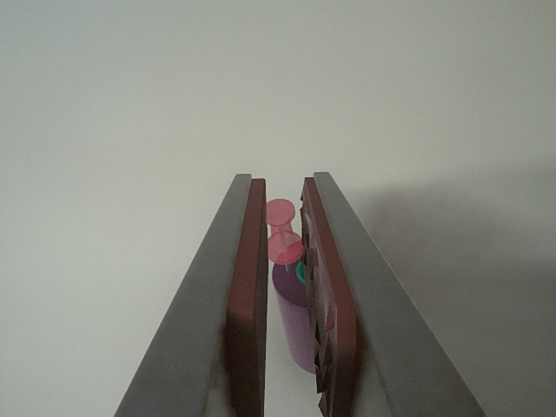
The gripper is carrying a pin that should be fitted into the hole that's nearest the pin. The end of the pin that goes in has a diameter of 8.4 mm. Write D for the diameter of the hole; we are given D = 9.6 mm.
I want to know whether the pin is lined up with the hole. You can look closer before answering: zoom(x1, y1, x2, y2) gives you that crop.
zoom(210, 160, 370, 320)
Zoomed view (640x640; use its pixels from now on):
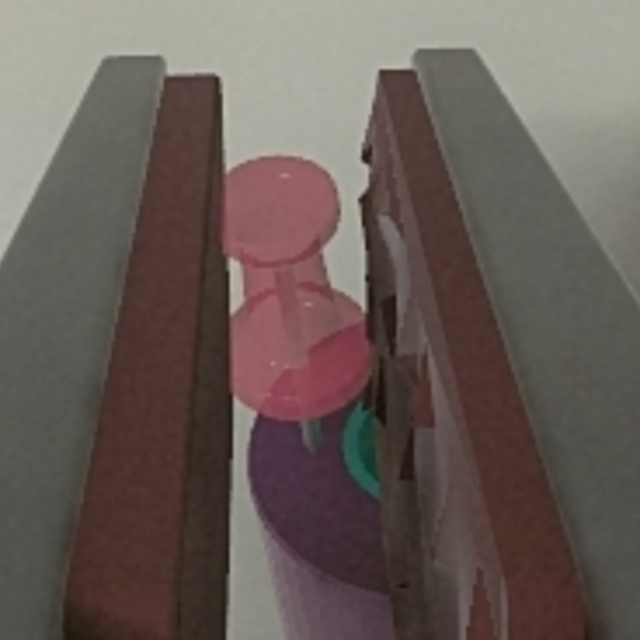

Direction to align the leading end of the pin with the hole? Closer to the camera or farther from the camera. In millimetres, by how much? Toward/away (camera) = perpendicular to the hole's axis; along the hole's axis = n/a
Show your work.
Leading end at (317, 463), hole at (429, 439)
Gap along the axis ≈ 2.5 mm
Pushed straight in, it lands at (321, 488)
Its miss has a component of 35.5 px closer to the camera
Scale that way ≈ 12.29 px/mm
Offset = 35.5 / 12.29 = 2.9 mm
Final answer: Farther, 2.9 mm

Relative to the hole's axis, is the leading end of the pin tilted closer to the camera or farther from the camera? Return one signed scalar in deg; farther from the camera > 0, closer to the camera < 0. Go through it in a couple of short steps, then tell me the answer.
If it were straight, the pin would be seen about 39° from end-on
It's seen about 35° from end-on
Its rear end leans 39 - 35 = 4° closer to the camera, so its leading end points farther from the camera
Final answer: 4

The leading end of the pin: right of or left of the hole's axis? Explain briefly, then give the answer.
Leading end at (317, 463), hole at (429, 439)
Gap along the axis ≈ 2.5 mm
Pushed straight in, it lands at (321, 488)
Its miss has a component of 113.5 px left
Scale that way ≈ 15.4 px/mm
Offset = 113.5 / 15.4 = 7.4 mm
Final answer: Left
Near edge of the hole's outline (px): (439, 498)
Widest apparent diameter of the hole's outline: 146 px
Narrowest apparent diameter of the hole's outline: 114 px
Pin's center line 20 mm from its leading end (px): (279, 246)
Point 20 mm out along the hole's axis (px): (408, 211)
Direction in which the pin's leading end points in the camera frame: [0.12, 0.71, 0.69]
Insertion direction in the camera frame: [0.13, 0.76, 0.64]
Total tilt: 4 degrees
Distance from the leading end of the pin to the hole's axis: 7.9 mm
